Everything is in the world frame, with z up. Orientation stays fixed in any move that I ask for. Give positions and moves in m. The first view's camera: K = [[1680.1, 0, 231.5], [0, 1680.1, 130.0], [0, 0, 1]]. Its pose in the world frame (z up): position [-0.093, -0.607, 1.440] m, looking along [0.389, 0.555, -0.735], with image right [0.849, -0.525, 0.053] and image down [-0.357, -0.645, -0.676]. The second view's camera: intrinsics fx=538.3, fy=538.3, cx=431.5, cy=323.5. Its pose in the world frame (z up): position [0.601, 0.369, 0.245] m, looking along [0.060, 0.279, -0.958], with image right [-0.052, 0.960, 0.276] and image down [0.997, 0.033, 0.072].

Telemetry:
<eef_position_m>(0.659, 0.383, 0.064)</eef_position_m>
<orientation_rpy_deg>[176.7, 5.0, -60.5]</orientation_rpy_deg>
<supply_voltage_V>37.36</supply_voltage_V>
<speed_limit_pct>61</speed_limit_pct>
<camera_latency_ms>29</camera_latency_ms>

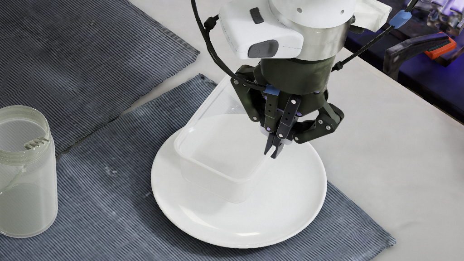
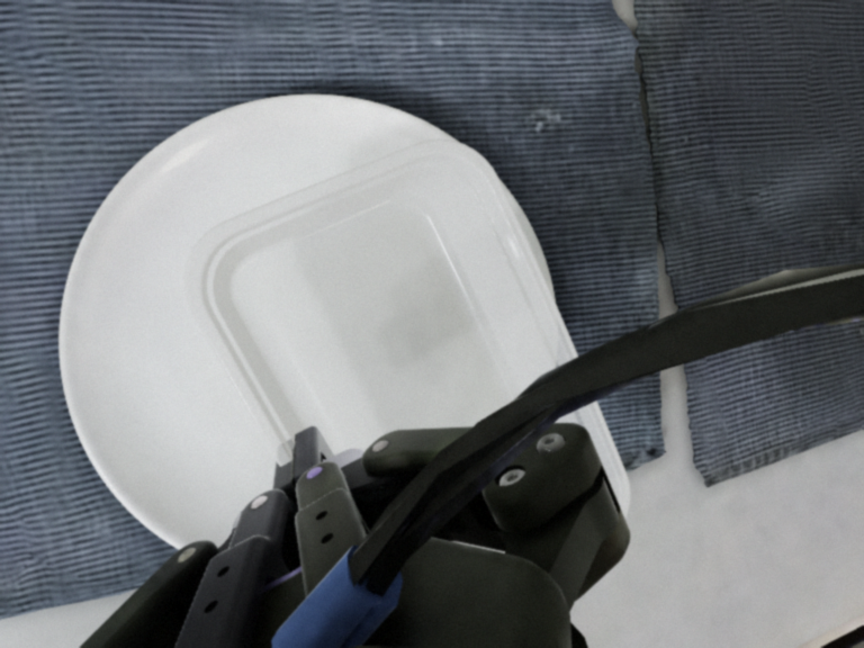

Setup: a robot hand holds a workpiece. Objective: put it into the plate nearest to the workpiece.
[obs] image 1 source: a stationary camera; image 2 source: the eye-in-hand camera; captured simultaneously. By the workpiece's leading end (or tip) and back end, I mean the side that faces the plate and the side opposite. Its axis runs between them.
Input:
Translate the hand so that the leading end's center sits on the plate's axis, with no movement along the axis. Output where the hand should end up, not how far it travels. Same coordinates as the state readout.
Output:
(0.647, 0.358, 0.064)
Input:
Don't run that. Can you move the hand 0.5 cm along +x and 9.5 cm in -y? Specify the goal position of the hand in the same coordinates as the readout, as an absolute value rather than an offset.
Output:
(0.664, 0.288, 0.064)
